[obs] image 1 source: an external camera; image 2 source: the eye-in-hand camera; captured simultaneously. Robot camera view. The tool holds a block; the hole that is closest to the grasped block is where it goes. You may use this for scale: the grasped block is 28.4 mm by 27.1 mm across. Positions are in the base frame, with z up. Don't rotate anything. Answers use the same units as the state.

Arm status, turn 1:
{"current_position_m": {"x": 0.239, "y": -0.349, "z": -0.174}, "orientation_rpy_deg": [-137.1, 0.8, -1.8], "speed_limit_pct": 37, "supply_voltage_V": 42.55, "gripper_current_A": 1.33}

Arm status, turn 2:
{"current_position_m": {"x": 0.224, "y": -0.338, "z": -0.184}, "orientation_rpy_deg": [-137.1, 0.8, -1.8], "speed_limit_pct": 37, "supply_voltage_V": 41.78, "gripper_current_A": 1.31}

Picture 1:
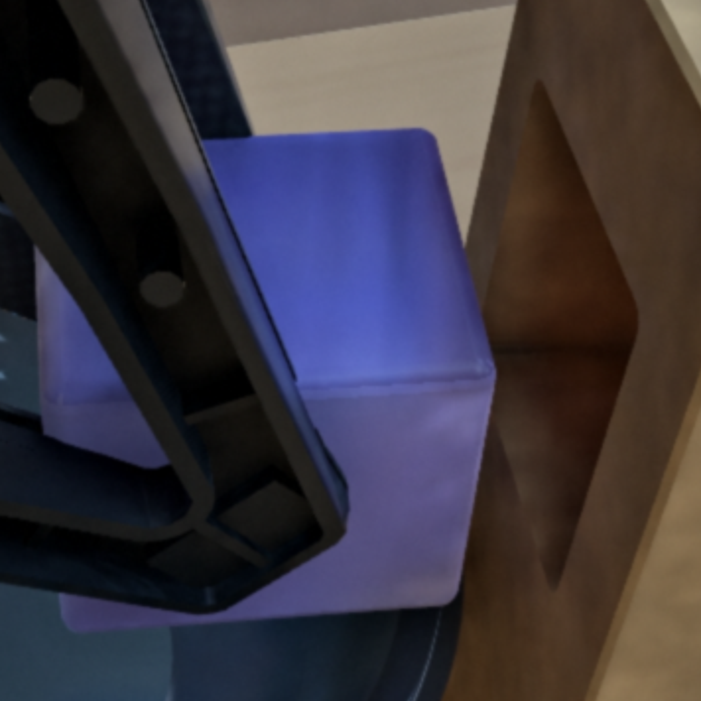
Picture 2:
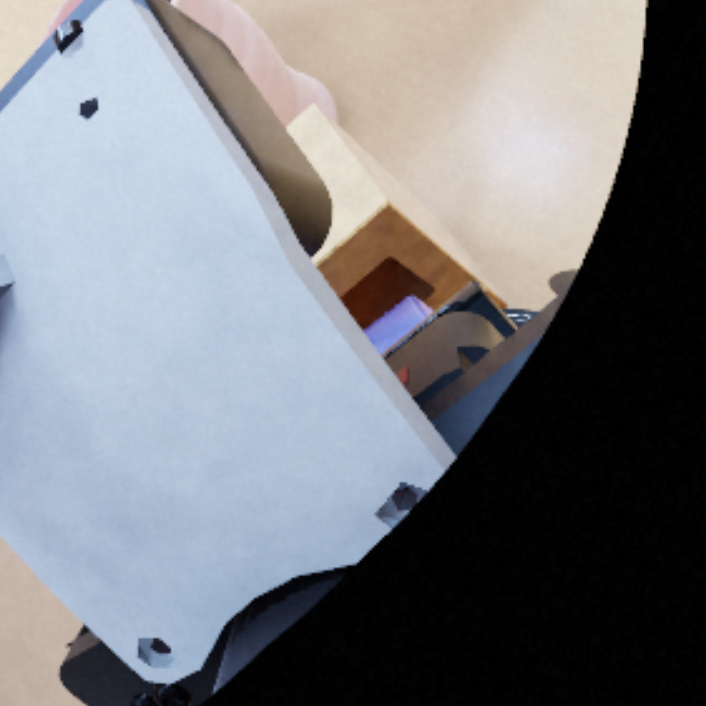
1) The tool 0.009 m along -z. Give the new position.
{"x": 0.224, "y": -0.338, "z": -0.193}

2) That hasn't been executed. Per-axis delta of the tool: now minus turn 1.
{"x": -0.015, "y": 0.011, "z": -0.010}
